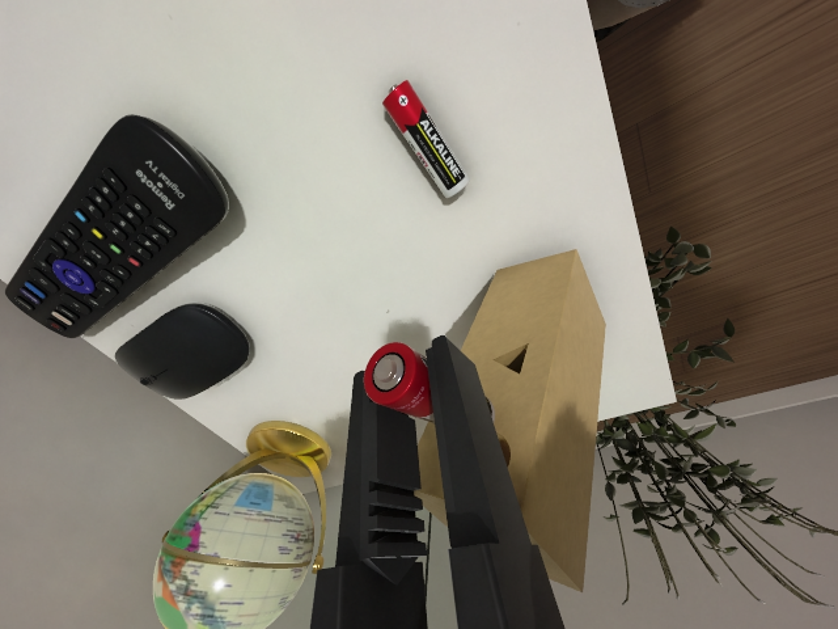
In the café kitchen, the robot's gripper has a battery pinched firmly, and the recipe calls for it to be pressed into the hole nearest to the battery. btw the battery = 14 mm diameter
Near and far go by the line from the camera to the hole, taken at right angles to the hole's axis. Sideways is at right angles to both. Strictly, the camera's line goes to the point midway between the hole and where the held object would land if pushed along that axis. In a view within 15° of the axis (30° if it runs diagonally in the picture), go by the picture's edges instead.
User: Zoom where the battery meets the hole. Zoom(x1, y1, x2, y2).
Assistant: zoom(330, 240, 600, 510)
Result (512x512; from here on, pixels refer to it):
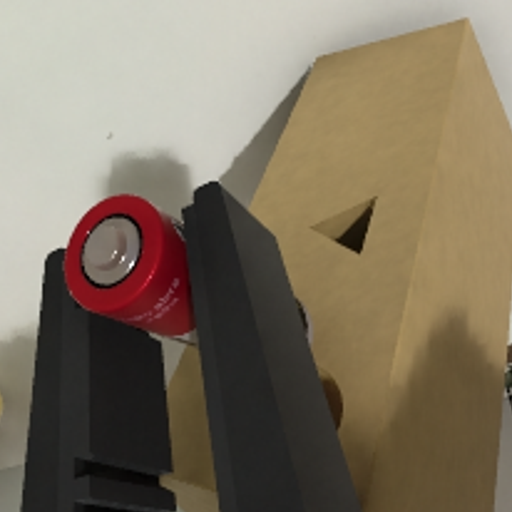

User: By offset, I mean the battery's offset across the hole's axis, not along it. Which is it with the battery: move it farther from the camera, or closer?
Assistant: Move it closer to the camera, 9.6 mm.

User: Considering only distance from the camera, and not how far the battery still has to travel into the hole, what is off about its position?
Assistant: It is too far from the camera

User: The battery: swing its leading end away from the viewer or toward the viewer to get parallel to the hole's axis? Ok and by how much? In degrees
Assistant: toward, 22 deg

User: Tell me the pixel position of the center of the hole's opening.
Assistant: [290, 412]

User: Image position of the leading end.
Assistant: [275, 332]

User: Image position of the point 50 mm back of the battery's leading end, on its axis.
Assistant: [103, 246]

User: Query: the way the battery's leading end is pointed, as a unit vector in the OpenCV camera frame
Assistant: [0.52, 0.43, 0.74]

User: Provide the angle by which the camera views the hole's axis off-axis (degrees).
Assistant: 39 deg

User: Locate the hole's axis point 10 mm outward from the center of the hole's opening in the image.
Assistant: [261, 378]

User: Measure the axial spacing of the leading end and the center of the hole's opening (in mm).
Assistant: 5.3 mm

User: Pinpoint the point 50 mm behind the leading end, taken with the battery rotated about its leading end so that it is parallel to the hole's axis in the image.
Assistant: [110, 120]

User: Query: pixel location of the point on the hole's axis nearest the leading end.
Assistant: [275, 394]

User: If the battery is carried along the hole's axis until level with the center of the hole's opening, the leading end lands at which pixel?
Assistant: [289, 349]

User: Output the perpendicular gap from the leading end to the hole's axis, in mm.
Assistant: 11.7 mm
